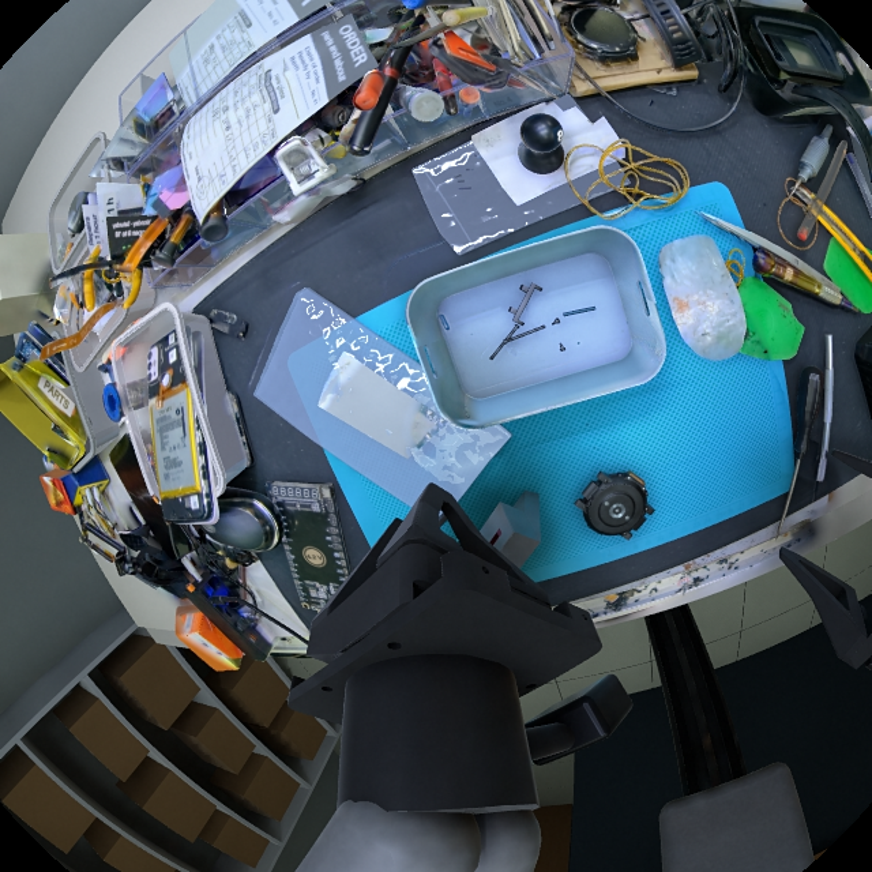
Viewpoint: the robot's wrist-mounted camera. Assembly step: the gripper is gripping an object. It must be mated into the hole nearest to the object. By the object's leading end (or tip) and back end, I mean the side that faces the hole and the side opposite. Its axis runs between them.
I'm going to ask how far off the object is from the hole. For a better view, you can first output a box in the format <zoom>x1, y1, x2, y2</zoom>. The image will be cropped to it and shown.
<zoom>410, 510, 570, 670</zoom>
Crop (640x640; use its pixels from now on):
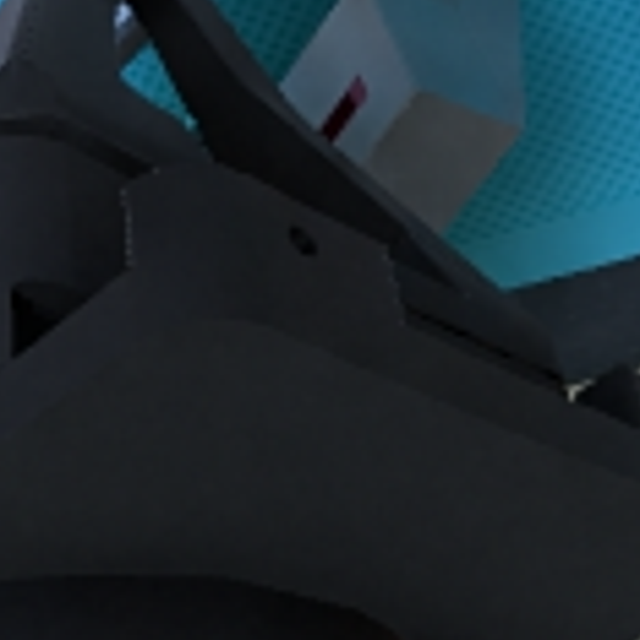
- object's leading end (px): (153, 83)
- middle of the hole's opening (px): (302, 167)
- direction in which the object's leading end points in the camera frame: [0.79, 0.57, 0.20]
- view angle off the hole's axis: 62°
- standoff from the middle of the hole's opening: 33.3 mm
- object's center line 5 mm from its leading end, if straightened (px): (119, 70)
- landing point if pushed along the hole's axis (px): (361, 161)

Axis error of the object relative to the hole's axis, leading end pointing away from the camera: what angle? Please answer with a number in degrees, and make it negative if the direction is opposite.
0

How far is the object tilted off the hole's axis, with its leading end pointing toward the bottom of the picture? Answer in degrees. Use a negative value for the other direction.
10

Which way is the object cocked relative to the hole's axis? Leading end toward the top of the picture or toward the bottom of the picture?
down

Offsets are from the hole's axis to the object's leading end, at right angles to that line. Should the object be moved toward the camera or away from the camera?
away from the camera

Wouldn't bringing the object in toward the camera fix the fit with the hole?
No

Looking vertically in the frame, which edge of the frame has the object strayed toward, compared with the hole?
The top edge
